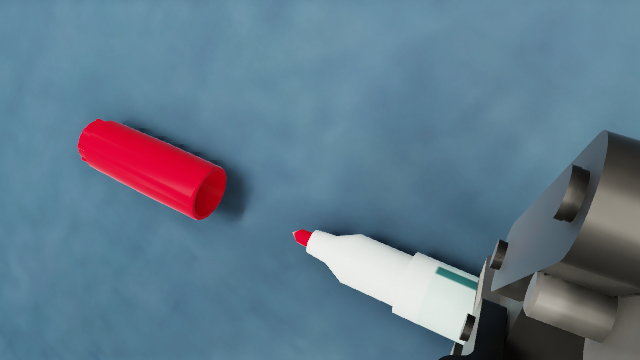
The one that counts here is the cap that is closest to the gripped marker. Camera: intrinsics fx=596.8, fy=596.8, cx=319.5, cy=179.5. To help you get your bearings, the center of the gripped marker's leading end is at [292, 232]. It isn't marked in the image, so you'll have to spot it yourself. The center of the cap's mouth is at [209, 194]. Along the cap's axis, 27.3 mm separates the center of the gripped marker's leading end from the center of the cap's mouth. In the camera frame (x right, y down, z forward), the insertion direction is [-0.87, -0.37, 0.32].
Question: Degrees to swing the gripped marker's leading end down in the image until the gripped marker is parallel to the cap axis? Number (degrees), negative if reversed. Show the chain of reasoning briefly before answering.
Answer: Leading end at [292, 232]
50 mm back along its center line: [462, 307]
If it were straight, that would be at [461, 311]
The difference has a component of 4.5 px up in the image
At about 3.97 px/mm, that's 4.5 / 3.97 = 1.1 mm
Its tail end leans asin(1.1 / 50) = 1° that way, so its leading end points down in the image
Answer: -1

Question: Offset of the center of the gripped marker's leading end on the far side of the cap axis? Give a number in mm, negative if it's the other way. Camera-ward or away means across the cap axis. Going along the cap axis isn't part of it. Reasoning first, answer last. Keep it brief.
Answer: Leading end at [292, 232], cap at [209, 194]
Gap along the axis ≈ 27.3 mm
Pushed straight in, it lands at [212, 195]
Its miss has a component of 3.2 px away from the camera
Scale that way ≈ 1.58 px/mm
Offset = 3.2 / 1.58 = 2.0 mm
Answer: +2.0

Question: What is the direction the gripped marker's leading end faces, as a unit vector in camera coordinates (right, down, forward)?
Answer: [-0.87, -0.35, 0.34]

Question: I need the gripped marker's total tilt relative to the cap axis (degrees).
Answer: 2°
